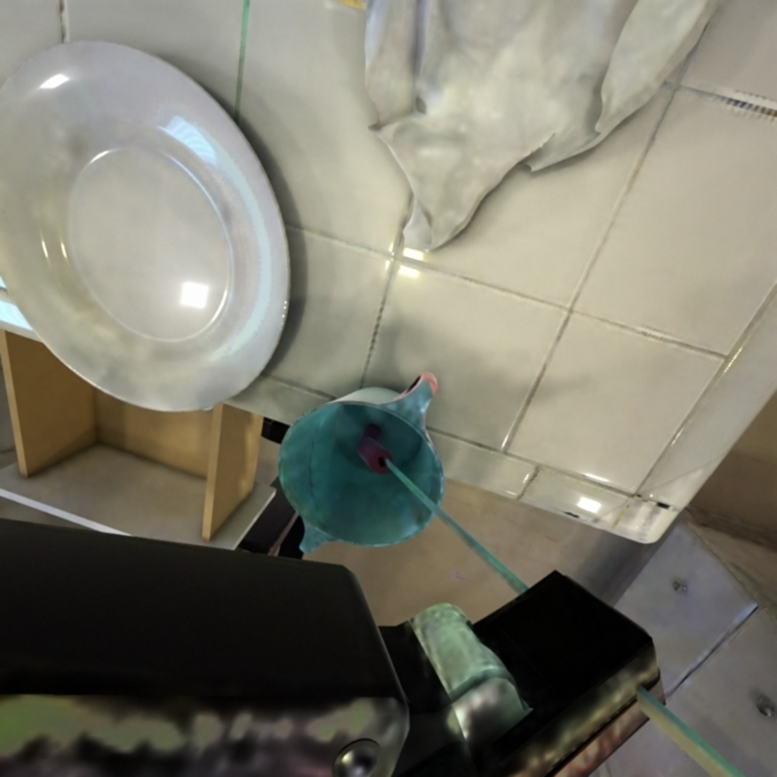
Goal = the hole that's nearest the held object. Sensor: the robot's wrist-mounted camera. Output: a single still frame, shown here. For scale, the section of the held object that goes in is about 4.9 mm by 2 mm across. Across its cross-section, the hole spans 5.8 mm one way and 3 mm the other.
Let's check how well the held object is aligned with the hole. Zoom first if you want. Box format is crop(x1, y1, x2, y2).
crop(340, 410, 440, 510)
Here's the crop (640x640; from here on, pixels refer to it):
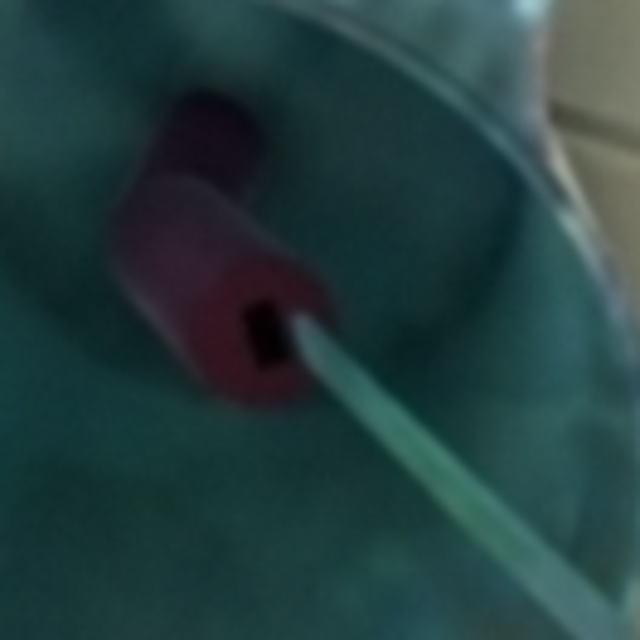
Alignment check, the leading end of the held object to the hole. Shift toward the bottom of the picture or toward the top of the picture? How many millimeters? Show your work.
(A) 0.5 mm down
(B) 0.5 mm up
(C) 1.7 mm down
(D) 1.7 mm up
Leading end at (304,337), hole at (266,334)
Gap along the axis ≈ 7.3 mm
Pushed straight in, it lands at (280,314)
Its miss has a component of 18.4 px toward the top of the picture
Scale that way ≈ 10.89 px/mm
Offset = 18.4 / 10.89 = 1.7 mm
Answer: C
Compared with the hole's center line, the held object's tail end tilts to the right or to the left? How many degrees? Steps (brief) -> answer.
Leading end at (304,337)
50 mm back along its center line: (542,552)
If it were straight, that would be at (535,554)
The difference has a component of 7.5 px to the right
At about 14.26 px/mm, that's 7.5 / 14.26 = 0.5 mm
Its tail end leans asin(0.5 / 50) = 1° that way, so its leading end points to the left
Answer: Right, 1°
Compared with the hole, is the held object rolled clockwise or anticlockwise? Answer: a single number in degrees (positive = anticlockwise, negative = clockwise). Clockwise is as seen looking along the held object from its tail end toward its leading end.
3
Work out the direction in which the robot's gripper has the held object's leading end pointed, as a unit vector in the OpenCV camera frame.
[-0.31, -0.07, 0.95]
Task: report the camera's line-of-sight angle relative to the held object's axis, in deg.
24°
